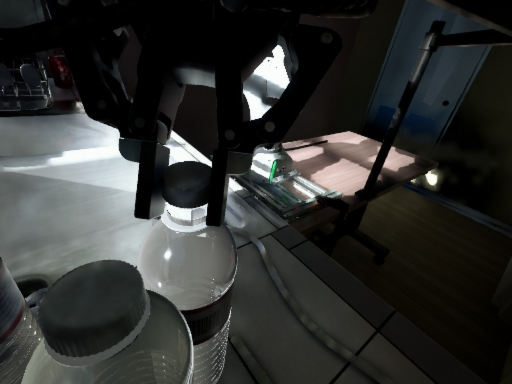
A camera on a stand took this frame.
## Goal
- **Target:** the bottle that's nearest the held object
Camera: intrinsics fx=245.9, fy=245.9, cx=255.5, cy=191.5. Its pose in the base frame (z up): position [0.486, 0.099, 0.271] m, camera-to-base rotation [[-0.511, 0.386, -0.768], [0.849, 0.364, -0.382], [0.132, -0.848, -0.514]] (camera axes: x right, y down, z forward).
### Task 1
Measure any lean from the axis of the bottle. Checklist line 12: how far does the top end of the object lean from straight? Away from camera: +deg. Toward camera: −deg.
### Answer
-7°
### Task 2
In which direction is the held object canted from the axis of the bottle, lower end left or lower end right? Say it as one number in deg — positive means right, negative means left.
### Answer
3
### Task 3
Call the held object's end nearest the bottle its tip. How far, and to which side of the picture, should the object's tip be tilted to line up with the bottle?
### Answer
3° to the left
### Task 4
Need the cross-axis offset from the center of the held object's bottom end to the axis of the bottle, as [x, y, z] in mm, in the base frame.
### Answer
[0.5, 0.3, 0.0]
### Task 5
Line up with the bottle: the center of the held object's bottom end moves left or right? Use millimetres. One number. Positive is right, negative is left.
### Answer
-0.2
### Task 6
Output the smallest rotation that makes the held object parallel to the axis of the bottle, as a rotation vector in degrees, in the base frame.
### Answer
[3, -7, 0]
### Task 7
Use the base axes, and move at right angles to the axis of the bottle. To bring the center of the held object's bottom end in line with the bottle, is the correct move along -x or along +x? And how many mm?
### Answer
+x, 0.5 mm
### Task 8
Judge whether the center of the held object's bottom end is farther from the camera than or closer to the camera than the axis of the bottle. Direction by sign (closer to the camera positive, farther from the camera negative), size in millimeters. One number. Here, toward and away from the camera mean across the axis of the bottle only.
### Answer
-0.6
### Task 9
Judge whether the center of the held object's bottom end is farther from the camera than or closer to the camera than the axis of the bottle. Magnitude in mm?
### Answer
farther, 0.6 mm
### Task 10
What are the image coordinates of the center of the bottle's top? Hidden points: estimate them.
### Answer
(189, 197)
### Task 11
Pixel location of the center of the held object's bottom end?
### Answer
(189, 190)
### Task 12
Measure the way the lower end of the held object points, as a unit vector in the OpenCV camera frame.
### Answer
[-0.11, 0.78, 0.62]
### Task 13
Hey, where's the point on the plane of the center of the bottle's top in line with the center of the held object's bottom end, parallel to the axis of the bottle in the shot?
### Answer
(190, 196)
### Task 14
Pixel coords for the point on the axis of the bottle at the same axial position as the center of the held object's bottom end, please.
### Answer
(189, 191)
